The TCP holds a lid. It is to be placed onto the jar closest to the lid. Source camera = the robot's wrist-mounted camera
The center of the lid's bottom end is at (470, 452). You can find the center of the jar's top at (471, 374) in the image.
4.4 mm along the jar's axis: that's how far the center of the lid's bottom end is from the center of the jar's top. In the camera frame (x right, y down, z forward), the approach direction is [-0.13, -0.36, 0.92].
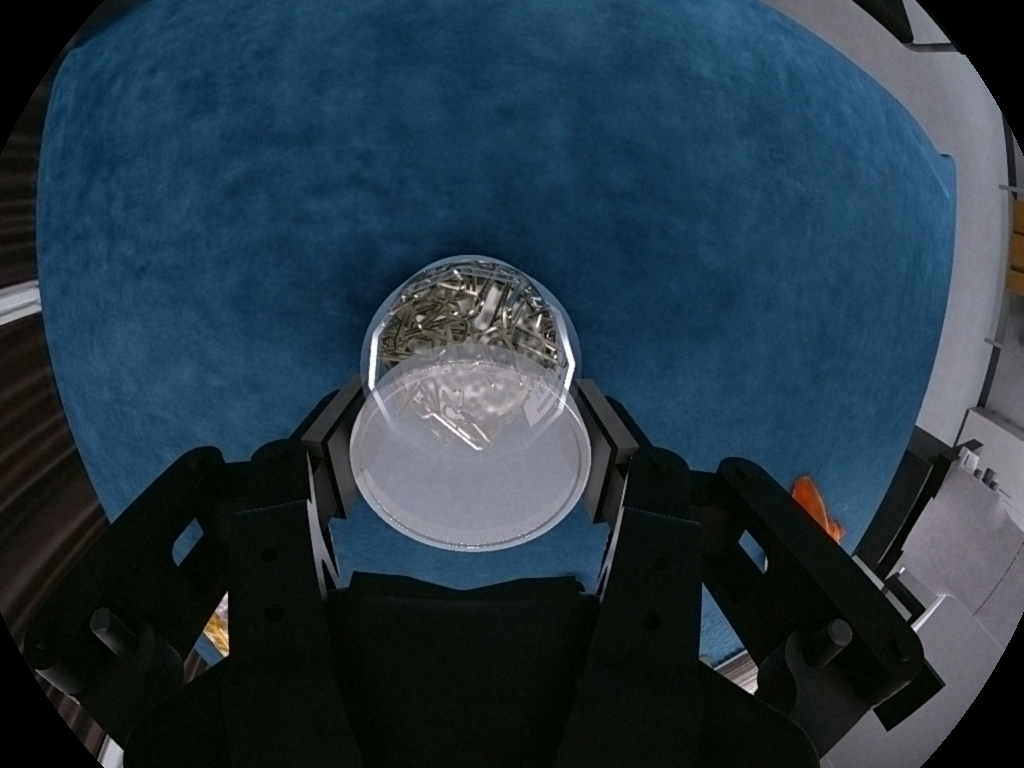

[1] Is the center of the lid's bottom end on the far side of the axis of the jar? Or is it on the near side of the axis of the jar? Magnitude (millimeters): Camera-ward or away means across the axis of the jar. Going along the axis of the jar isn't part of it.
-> 18.9 mm to the far side
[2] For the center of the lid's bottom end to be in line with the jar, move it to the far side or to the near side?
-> Near side
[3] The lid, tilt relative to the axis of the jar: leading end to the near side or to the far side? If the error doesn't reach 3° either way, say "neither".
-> Near side
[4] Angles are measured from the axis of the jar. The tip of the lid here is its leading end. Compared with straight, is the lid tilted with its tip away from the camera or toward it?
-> It's tilted with its tip toward the camera.
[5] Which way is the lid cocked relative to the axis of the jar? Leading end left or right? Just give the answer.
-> Right
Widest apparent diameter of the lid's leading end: 225 px
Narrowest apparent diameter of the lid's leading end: 185 px
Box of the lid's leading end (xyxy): [358, 344, 583, 529]
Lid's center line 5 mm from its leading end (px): (469, 464)
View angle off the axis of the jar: 20.0°
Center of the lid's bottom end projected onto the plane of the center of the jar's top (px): (469, 443)
